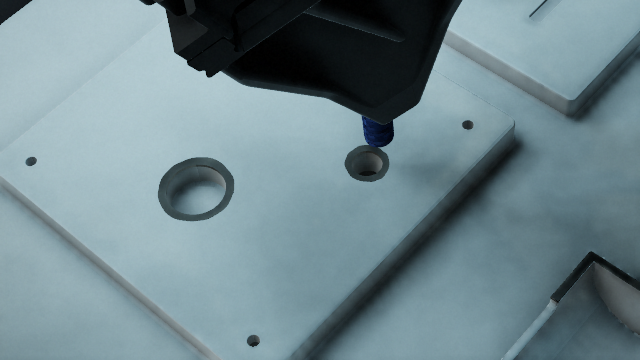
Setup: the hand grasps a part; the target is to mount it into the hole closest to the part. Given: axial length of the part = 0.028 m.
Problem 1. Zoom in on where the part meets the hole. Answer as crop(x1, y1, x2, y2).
crop(330, 100, 440, 210)
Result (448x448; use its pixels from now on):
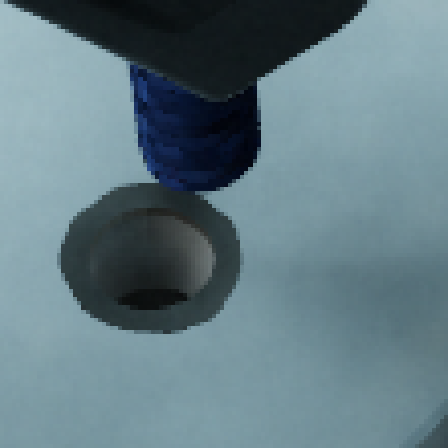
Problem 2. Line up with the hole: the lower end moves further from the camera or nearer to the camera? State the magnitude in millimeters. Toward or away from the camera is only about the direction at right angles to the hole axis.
0 mm
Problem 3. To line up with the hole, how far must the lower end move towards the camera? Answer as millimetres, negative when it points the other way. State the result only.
0
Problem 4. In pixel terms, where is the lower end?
(200, 144)
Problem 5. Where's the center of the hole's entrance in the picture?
(151, 257)
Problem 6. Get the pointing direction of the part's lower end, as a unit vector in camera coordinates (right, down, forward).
[0.11, 0.54, 0.83]
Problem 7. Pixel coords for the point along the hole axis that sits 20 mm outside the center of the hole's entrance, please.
(140, 82)
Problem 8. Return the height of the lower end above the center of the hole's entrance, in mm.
12 mm
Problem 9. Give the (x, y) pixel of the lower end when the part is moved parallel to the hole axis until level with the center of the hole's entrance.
(204, 250)
